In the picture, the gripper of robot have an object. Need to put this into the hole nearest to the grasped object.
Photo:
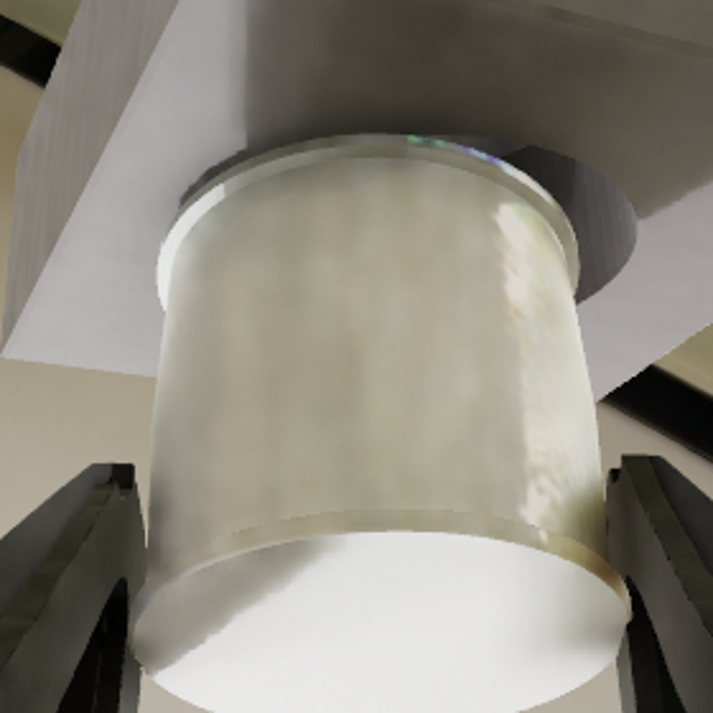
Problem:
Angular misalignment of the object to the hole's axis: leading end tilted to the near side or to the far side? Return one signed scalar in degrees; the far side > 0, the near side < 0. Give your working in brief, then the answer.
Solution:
If it were straight, the object would be seen about 63° from end-on
It's seen about 53° from end-on
Its back end leans 63 - 53 = 10° to the near side, so its leading end points to the far side
So: 10
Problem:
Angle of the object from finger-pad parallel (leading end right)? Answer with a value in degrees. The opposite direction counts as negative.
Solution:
-1
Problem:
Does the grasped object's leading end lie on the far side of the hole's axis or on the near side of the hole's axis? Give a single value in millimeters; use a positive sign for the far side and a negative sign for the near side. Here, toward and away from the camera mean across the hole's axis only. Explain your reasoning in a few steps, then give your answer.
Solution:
Leading end at (368, 273), hole at (416, 255)
Gap along the axis ≈ 4.4 mm
Pushed straight in, it lands at (367, 240)
Its miss has a component of 17.4 px to the near side
Scale that way ≈ 3.98 px/mm
Offset = 17.4 / 3.98 = 4.4 mm
So: -4.4
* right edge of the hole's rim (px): (636, 242)
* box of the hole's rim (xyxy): [195, 135, 637, 346]
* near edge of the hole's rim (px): (414, 135)
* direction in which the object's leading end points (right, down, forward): [-0.03, -0.79, 0.62]
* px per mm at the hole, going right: 8.3
